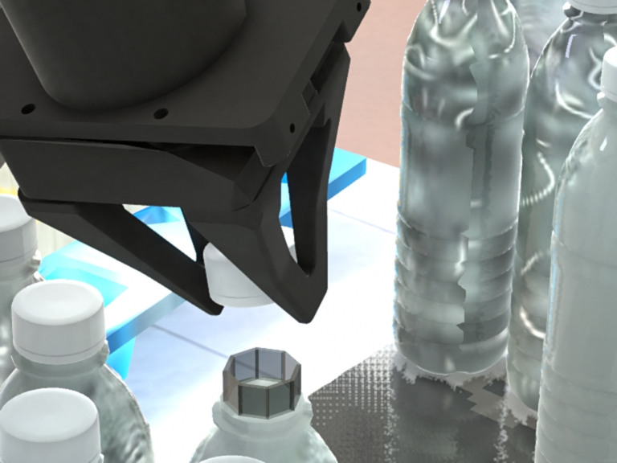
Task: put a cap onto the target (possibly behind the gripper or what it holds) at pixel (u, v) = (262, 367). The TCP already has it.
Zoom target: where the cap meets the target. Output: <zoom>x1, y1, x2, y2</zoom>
<zoom>140, 180, 390, 430</zoom>
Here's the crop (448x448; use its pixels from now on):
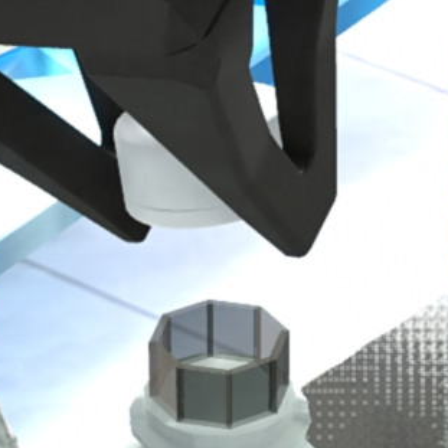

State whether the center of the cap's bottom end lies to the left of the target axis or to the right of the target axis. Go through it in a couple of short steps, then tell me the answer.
Lower end at (214, 194), target at (219, 336)
Gap along the axis ≈ 27.7 mm
Pushed straight on, it lands at (214, 341)
Its miss has a component of 5.1 px to the left
Scale that way ≈ 6.14 px/mm
Offset = 5.1 / 6.14 = 0.8 mm
Answer: left

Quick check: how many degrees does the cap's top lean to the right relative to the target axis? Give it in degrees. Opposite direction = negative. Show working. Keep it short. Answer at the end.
Lower end at (214, 194)
10 mm back along its center line: (204, 136)
If it were straight, that would be at (214, 139)
The difference has a component of 10.4 px to the left
At about 6.33 px/mm, that's 10.4 / 6.33 = 1.6 mm
Its top leans asin(1.6 / 10) = 9° that way, so its lower end points to the right
Answer: -9

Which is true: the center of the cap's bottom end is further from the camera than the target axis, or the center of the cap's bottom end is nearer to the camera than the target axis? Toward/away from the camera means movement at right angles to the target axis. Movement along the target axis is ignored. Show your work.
Lower end at (214, 194), target at (219, 336)
Gap along the axis ≈ 27.7 mm
Pushed straight on, it lands at (214, 341)
Its miss has a component of 4.8 px nearer to the camera
Scale that way ≈ 3.32 px/mm
Offset = 4.8 / 3.32 = 1.4 mm
Answer: nearer

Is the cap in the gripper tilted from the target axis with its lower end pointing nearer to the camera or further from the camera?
nearer

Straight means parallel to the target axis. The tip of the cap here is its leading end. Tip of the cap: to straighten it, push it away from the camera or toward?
Away

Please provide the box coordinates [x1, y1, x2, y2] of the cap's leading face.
[126, 159, 302, 229]

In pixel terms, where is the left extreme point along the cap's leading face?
(126, 207)

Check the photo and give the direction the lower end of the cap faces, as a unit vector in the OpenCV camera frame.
[0.16, 0.93, 0.34]

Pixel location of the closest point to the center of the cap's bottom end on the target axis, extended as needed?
(219, 189)

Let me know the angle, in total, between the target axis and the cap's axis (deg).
13
